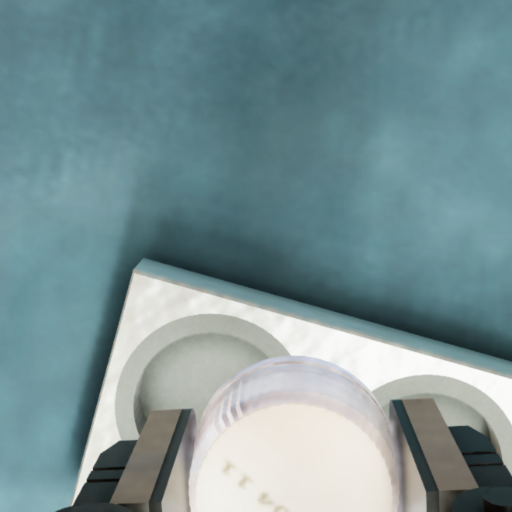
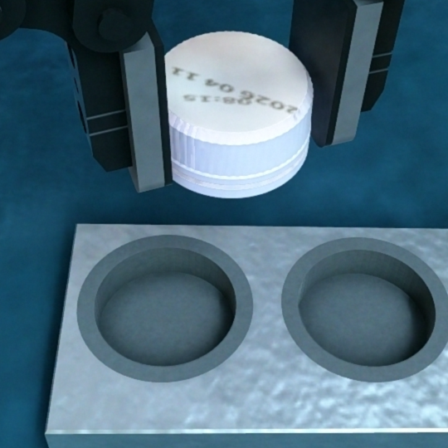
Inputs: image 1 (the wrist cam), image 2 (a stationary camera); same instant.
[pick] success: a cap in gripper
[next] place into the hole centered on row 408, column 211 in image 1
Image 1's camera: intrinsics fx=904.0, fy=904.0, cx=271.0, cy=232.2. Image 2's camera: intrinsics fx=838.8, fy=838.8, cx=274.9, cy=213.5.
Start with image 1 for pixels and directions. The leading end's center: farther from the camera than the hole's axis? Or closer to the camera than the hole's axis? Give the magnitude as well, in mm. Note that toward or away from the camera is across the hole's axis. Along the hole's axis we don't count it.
closer, 9 mm
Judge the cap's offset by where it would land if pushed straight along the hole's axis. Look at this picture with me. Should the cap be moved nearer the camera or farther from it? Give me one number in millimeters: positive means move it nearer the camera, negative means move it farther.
-9 mm
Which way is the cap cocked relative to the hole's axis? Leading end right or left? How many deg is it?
0 degrees
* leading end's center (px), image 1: (293, 450)
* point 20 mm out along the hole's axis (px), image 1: (203, 442)
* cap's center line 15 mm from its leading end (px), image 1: (294, 487)
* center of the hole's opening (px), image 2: (165, 303)
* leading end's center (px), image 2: (230, 139)
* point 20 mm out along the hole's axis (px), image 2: (162, 253)
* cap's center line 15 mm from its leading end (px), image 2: (231, 85)
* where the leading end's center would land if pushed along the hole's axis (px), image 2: (225, 263)
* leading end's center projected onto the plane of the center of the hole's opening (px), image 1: (290, 373)
